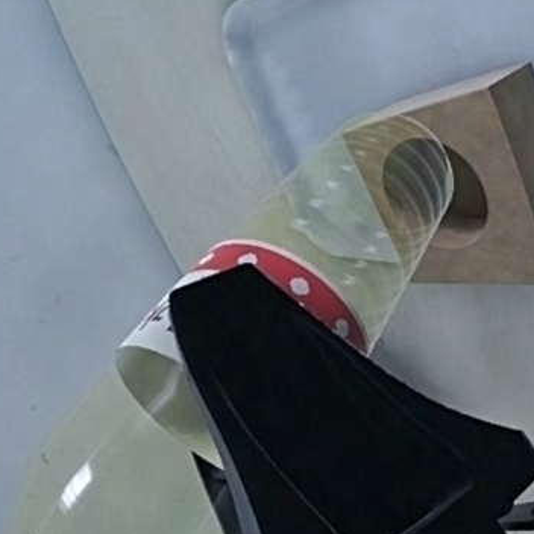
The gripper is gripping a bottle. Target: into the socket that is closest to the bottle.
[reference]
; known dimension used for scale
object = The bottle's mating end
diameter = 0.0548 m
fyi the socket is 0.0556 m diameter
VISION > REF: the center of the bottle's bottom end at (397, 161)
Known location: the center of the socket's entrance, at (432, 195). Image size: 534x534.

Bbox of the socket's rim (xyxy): [382, 138, 487, 248]

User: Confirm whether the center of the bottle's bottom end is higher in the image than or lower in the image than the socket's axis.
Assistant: Higher
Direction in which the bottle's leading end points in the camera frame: [0.42, -0.65, 0.63]
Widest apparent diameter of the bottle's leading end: 106 px
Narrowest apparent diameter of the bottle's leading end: 87 px
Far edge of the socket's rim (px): (398, 219)

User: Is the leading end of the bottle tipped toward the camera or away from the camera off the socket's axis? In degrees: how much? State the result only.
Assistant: Away, 10.5°
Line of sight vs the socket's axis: 43.3°

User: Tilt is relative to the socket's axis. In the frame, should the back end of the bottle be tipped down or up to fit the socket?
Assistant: up
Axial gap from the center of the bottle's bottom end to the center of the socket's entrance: 9.9 mm
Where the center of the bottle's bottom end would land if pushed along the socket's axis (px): (410, 152)
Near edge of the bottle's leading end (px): (432, 130)
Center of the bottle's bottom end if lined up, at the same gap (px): (420, 205)
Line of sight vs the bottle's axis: 34.2°
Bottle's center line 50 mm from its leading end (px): (349, 225)
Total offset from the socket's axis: 21.7 mm
